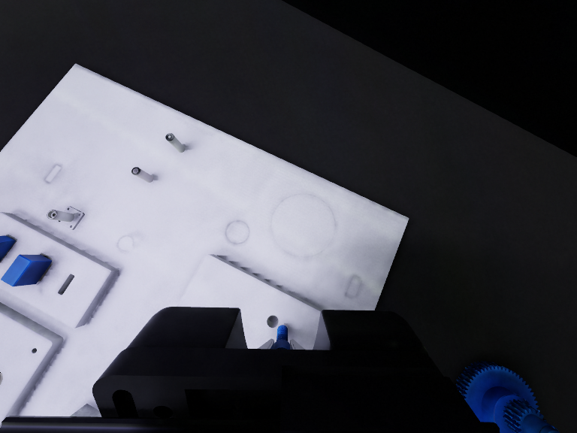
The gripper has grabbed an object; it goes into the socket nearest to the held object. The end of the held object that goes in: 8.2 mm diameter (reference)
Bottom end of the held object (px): (282, 329)
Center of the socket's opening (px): (272, 321)
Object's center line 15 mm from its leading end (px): (281, 342)
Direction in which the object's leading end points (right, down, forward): [0.00, -0.07, 1.00]
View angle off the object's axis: 33°
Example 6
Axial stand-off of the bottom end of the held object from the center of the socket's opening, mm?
Can't tell exactly from this far: about 0 to 18 mm. A closer look would help.
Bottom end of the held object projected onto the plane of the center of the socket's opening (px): (282, 327)
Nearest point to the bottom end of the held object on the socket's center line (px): (272, 323)
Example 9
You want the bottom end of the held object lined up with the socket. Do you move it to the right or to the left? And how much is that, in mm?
8.2 mm left
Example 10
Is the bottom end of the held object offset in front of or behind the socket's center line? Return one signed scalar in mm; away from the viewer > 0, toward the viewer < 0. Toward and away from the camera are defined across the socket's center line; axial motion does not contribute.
4.0
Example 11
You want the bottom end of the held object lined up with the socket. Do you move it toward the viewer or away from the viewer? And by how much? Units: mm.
4.0 mm toward
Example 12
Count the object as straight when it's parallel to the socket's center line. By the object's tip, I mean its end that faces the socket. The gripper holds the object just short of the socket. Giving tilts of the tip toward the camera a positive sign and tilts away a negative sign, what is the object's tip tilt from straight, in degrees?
+16°
